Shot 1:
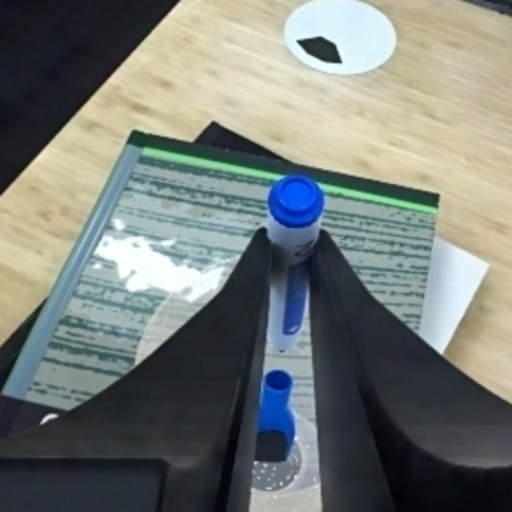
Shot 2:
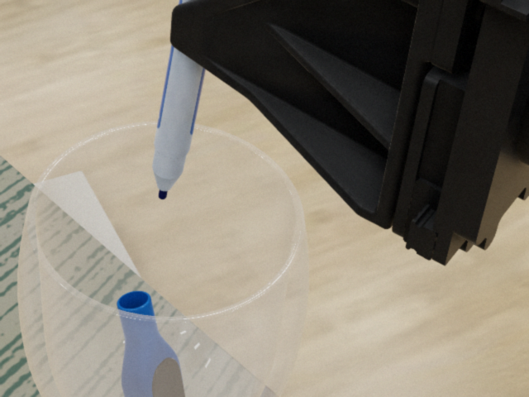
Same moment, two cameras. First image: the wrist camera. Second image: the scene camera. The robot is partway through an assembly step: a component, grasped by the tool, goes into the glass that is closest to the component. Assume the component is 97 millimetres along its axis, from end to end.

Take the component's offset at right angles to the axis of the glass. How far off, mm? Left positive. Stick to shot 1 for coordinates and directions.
-4.0 mm

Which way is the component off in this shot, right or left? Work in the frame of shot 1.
It's off to the right.

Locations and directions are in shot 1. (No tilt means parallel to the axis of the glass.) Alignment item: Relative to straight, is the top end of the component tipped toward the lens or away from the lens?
The top end is tipped 6° toward the lens.

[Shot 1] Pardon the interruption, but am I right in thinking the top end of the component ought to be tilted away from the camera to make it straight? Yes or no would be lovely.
Yes

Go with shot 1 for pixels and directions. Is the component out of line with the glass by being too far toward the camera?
No
